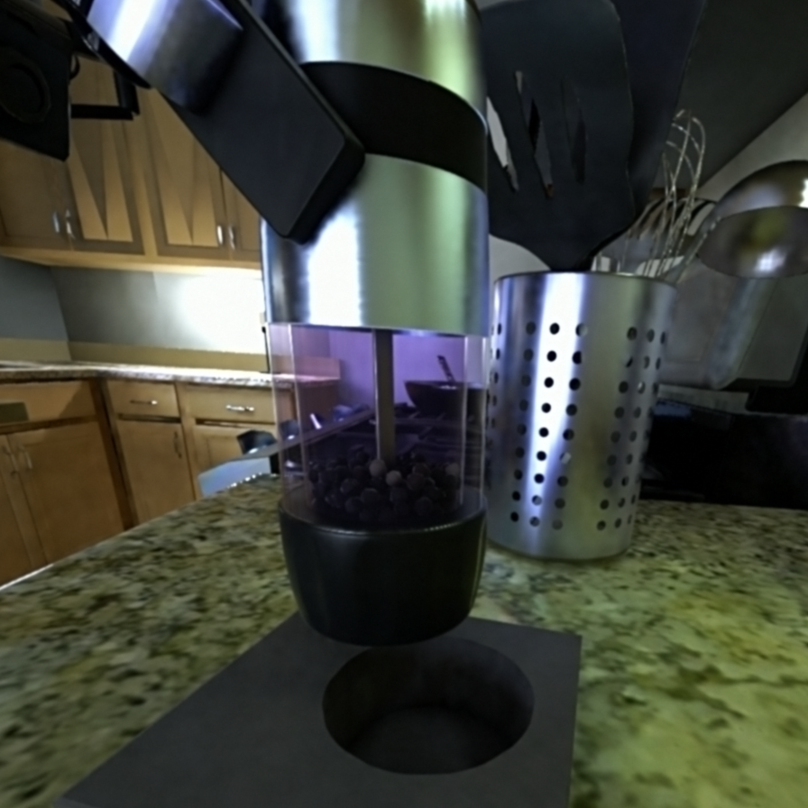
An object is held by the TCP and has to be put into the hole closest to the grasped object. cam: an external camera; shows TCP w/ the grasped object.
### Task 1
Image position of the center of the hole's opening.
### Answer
(431, 691)
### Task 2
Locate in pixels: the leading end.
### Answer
(389, 603)
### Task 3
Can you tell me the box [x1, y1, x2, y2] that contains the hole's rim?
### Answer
[322, 635, 534, 774]
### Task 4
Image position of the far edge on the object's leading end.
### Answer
(392, 568)
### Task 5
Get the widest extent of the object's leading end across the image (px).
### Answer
172 px
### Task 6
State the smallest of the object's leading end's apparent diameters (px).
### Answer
83 px
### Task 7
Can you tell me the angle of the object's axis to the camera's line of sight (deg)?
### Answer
61°
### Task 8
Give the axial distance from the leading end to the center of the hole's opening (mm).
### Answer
17.1 mm
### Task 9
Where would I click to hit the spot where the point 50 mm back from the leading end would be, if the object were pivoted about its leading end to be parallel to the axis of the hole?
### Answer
(387, 448)
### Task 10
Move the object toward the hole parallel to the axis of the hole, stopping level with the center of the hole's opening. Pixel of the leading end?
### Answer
(390, 647)
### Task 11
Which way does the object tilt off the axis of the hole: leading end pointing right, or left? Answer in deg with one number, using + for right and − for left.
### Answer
0
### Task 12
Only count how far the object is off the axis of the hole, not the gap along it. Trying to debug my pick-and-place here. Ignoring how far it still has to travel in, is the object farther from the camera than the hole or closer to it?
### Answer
Farther
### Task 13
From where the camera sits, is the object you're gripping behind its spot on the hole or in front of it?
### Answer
Behind
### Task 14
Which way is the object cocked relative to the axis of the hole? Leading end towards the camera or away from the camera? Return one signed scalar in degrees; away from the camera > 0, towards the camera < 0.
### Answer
+1
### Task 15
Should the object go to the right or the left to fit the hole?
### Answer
It should go to the right.
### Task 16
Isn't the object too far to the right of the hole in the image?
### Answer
No
